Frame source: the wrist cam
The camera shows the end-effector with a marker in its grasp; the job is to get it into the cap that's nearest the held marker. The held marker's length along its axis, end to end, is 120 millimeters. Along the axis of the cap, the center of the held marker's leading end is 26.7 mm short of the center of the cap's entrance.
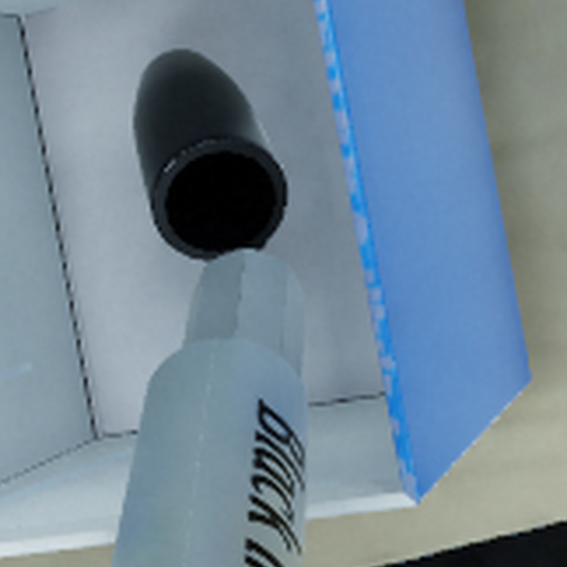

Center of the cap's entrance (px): (220, 202)
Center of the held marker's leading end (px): (248, 297)
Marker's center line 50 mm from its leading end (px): (223, 521)
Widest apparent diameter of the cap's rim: 111 px
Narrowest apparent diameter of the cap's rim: 98 px
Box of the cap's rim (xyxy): [165, 151, 275, 251]
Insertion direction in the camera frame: [-0.16, -0.46, 0.88]
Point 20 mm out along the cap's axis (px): (242, 263)
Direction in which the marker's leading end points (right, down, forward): [0.07, -0.46, 0.89]
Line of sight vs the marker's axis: 30.8°
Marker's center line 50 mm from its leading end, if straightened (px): (325, 520)
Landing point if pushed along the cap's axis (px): (219, 212)

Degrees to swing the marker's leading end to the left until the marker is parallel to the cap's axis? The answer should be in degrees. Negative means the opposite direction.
12.7

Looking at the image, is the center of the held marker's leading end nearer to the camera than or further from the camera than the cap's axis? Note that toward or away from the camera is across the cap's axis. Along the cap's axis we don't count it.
Further

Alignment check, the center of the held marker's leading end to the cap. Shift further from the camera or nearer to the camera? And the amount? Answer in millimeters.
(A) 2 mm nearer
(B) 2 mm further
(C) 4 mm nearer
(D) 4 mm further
A

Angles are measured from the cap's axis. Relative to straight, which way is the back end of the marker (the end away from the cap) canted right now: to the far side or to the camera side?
Camera side

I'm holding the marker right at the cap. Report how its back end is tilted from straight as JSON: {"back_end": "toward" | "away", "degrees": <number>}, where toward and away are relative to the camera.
{"back_end": "toward", "degrees": 4.2}

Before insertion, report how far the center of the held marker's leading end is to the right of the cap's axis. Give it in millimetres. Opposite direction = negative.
-1
